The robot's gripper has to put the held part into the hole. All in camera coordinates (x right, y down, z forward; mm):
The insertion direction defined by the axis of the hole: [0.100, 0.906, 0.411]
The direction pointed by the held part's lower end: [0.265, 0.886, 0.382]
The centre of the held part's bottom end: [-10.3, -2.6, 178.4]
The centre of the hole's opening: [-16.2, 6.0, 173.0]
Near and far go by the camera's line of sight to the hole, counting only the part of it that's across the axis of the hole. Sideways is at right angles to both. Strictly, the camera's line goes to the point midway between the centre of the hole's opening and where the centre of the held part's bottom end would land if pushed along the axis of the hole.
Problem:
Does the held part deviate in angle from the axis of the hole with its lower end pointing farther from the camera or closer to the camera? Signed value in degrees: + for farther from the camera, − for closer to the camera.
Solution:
-2
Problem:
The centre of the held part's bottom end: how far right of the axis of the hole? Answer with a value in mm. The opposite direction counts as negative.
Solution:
7
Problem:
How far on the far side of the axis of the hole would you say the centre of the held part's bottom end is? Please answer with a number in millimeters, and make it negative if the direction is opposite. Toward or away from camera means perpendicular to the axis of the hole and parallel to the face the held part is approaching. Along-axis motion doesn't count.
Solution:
8
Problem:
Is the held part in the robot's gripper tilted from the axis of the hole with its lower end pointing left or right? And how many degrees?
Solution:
right, 9 degrees
